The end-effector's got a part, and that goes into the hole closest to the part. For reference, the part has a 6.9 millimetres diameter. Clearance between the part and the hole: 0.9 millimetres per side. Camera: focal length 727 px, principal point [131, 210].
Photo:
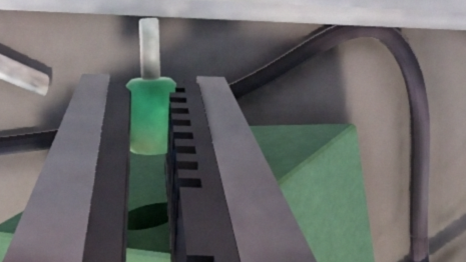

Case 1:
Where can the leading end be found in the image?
[153, 149]
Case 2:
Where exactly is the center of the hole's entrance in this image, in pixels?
[149, 215]
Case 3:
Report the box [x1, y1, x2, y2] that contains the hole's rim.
[117, 202, 181, 230]
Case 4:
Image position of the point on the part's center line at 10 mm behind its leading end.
[150, 72]
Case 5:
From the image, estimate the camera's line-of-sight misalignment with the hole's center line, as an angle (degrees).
69
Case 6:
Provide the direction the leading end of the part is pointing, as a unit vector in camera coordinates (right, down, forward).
[0.04, 0.96, 0.29]
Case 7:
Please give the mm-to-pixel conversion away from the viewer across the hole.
2.7
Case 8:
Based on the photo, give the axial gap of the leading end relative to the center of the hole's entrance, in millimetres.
7.7
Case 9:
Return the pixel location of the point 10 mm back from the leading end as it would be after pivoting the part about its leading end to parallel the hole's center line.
[135, 75]
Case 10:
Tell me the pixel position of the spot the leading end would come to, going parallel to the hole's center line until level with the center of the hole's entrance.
[165, 203]
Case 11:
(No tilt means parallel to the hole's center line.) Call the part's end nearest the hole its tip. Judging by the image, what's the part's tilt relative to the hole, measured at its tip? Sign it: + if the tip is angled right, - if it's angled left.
-11°
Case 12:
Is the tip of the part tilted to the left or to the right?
The tip is tilted to the left.
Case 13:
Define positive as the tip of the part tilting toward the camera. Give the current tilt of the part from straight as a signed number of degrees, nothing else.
3
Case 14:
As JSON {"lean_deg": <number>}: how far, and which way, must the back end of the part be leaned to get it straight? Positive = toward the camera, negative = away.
{"lean_deg": 3}
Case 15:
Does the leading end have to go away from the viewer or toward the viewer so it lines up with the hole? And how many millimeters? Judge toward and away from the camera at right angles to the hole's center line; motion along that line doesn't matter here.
2.9 mm toward
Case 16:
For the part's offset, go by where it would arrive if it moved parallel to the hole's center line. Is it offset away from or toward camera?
Away
